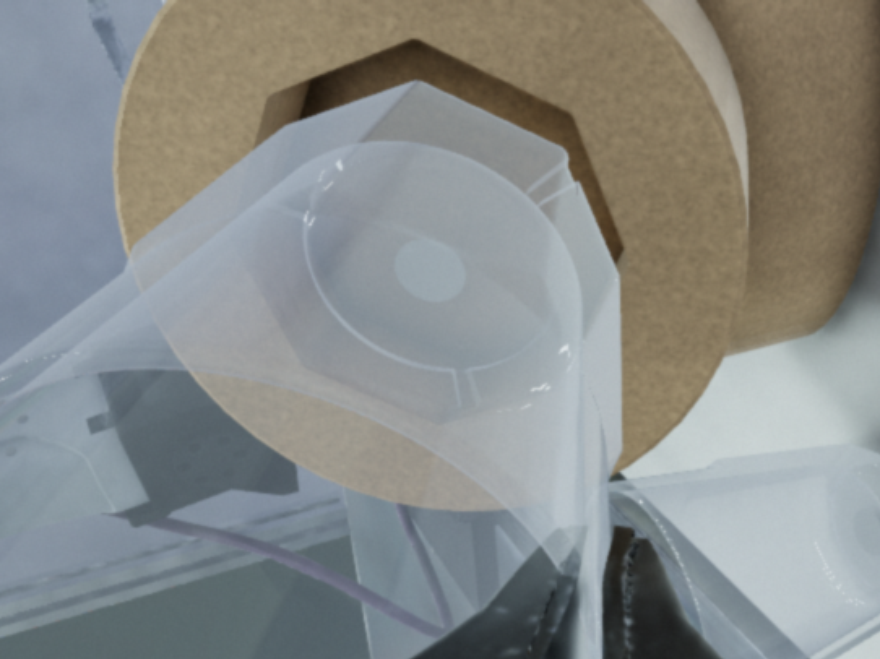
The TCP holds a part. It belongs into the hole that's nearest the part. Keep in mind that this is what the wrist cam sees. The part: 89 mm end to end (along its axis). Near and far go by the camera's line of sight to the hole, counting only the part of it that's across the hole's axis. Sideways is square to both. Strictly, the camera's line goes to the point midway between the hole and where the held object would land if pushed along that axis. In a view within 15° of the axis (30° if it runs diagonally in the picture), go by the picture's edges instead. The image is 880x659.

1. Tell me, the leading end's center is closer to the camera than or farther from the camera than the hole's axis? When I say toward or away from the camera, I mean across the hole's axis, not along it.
Closer
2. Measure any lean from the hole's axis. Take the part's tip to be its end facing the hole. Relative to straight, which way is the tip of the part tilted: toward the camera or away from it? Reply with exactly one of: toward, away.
toward
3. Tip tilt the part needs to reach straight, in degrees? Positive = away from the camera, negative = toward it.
+7.8°
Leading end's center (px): (435, 260)
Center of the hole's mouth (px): (427, 250)
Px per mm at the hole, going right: 5.5
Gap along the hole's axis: 8.5 mm
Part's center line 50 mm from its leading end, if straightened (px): (354, 394)
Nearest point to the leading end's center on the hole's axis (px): (416, 268)
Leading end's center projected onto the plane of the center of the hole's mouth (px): (445, 242)
